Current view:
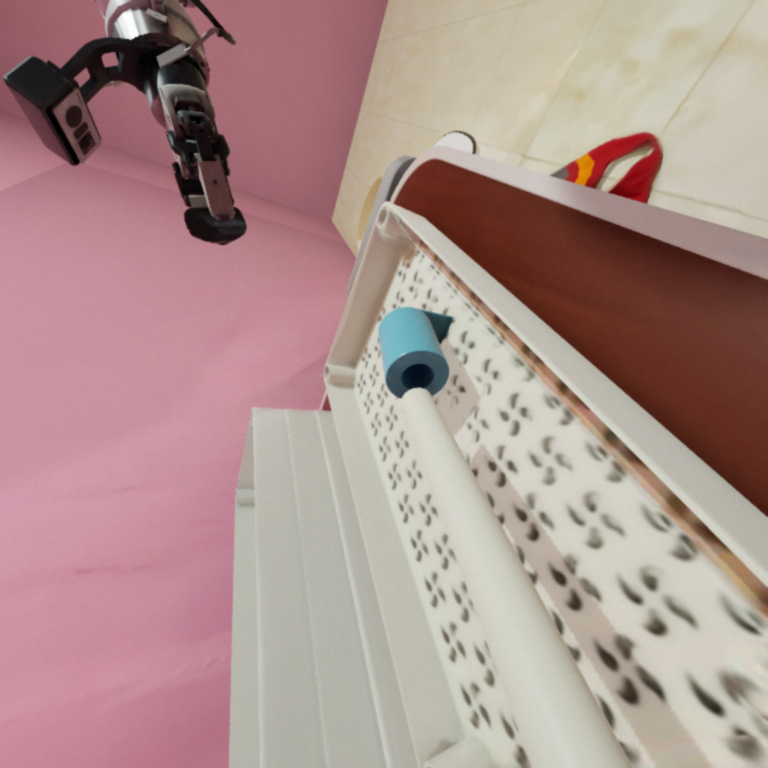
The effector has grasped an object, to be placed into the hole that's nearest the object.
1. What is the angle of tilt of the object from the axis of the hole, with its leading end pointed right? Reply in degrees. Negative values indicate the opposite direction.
-6
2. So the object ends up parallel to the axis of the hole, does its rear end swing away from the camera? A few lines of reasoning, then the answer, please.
Leading end at [416, 401]
50 mm back along its center line: [451, 479]
If it were straight, that would be at [439, 496]
The difference has a component of 11.6 px towards the camera
At about 1.53 px/mm, that's 11.6 / 1.53 = 7.6 mm
Its rear end leans asin(7.6 / 50) = 9° that way, so its leading end points away from the camera
Final answer: yes
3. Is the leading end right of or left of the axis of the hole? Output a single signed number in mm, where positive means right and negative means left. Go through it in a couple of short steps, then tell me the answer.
Leading end at [416, 401], hole at [417, 377]
Gap along the axis ≈ 17.9 mm
Pushed straight in, it lands at [410, 378]
Its miss has a component of 7.0 px left
Scale that way ≈ 1.92 px/mm
Offset = 7.0 / 1.92 = 3.6 mm
Final answer: -3.6
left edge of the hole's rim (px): [401, 381]
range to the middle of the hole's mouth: 16.7 cm
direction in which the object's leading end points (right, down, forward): [-0.15, -0.49, 0.86]
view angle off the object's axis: 36°
